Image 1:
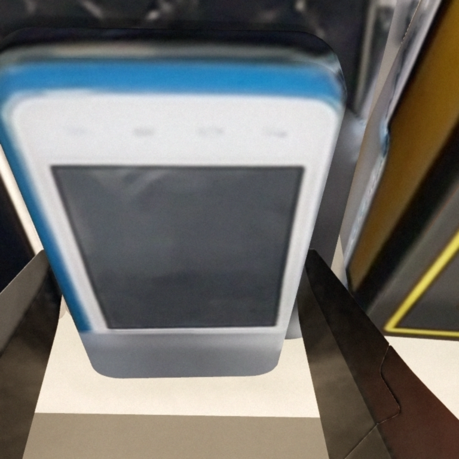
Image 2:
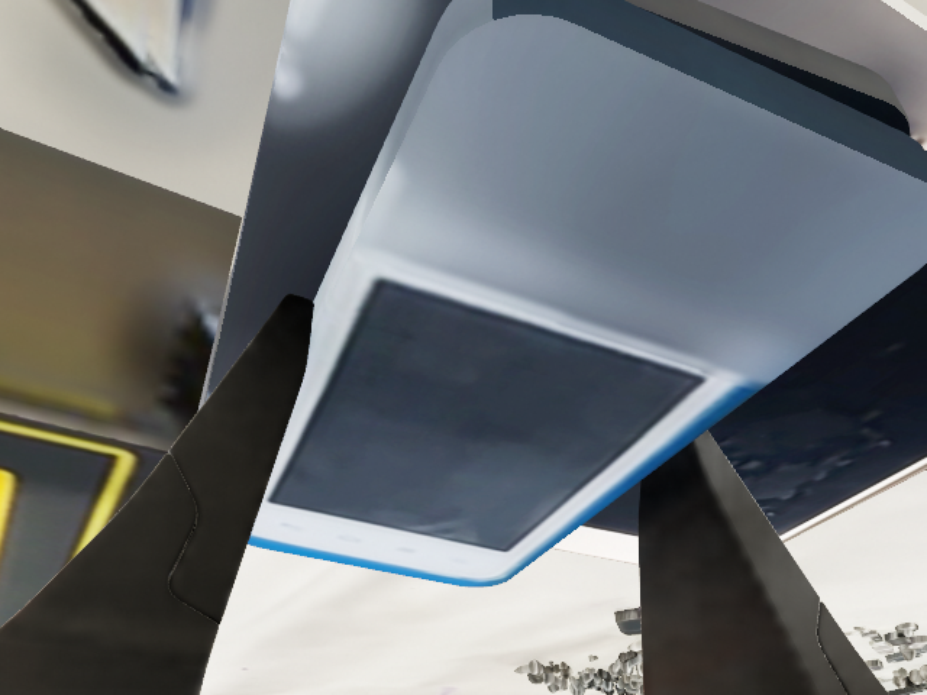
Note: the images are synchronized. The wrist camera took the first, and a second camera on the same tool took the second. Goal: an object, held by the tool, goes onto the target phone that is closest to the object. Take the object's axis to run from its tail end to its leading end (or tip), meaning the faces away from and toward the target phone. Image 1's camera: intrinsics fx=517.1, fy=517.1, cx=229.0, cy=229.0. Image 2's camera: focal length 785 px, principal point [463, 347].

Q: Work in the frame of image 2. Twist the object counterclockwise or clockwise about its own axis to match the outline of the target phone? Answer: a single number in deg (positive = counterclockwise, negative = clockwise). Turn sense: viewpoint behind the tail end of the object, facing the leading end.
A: +3
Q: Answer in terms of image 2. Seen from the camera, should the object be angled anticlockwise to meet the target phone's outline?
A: Yes
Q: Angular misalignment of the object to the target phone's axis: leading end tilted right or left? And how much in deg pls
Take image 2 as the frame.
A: 2 deg right
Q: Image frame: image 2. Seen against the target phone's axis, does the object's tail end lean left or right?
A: left
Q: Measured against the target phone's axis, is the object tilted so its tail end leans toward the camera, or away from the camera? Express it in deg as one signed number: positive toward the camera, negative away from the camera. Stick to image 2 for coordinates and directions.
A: +1
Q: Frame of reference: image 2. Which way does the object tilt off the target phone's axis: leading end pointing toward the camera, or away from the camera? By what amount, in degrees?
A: 1 deg away
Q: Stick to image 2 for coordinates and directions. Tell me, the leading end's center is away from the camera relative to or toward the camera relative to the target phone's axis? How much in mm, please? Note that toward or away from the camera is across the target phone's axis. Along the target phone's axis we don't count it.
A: 6.5 mm toward
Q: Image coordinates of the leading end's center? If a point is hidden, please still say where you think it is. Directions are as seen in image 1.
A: [180, 245]
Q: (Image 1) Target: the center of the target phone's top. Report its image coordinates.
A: [195, 216]
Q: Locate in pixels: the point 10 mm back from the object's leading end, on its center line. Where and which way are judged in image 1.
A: [179, 277]
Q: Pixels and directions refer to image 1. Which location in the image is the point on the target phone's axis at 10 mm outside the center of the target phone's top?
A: [193, 248]
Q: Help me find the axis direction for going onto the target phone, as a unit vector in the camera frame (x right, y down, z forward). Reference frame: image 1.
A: [0.00, -0.78, 0.62]
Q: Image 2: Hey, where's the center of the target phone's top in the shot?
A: [447, 382]
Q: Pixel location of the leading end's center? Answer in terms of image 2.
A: [490, 372]
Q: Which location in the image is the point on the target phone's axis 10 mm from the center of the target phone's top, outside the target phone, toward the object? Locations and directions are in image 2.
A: [447, 433]
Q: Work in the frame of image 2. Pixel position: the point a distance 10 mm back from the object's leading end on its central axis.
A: [489, 424]
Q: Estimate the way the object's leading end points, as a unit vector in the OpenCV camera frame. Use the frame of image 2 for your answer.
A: [0.03, -0.79, 0.62]
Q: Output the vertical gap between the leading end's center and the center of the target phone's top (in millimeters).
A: 2.6
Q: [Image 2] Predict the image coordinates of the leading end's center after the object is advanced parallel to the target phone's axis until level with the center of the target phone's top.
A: [489, 359]
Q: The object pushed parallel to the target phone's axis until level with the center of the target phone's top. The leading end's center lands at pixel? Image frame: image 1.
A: [181, 237]
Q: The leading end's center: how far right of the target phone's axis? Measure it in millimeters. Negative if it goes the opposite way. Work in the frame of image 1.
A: -3.1
